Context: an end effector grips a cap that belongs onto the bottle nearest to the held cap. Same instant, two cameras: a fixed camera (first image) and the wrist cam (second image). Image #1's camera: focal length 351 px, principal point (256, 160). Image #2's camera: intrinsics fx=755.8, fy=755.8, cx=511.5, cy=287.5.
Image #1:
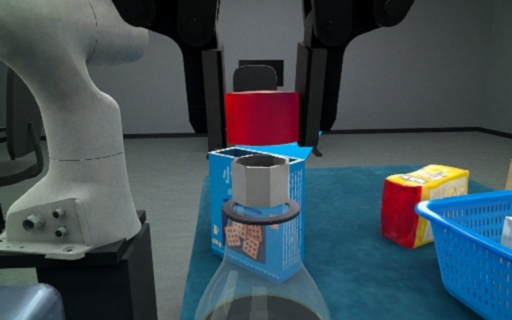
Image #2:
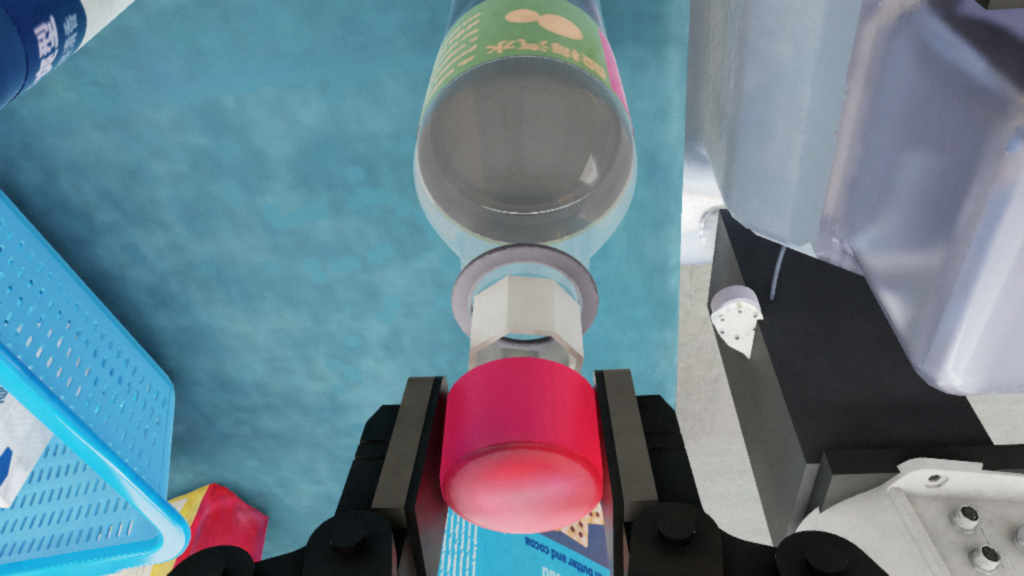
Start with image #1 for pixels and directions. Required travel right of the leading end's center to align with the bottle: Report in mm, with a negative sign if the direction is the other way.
-0.6
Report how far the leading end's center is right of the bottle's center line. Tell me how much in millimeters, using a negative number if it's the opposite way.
0.6
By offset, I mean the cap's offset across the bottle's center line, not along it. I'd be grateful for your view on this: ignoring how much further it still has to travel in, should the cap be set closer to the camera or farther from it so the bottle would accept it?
closer
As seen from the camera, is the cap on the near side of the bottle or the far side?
far
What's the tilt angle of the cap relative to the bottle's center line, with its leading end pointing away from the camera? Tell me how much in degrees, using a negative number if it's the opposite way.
-1
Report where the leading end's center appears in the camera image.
(262, 139)
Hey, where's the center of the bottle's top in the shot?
(260, 160)
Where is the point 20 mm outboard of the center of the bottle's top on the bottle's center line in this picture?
(260, 111)
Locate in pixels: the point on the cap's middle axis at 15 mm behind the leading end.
(261, 102)
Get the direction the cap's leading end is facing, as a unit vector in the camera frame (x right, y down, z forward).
[0.02, 0.98, 0.21]
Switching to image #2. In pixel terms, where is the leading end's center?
(521, 409)
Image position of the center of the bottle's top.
(524, 370)
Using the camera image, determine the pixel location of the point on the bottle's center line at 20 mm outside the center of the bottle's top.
(524, 450)
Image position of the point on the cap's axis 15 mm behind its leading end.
(522, 473)
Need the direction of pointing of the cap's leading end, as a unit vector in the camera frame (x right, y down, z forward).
[0.00, -0.66, 0.75]
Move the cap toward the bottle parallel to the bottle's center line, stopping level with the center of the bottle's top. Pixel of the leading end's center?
(522, 378)
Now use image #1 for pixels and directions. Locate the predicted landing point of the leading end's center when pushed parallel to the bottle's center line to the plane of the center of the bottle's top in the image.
(262, 159)
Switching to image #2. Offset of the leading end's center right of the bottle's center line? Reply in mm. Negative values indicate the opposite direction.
-0.6
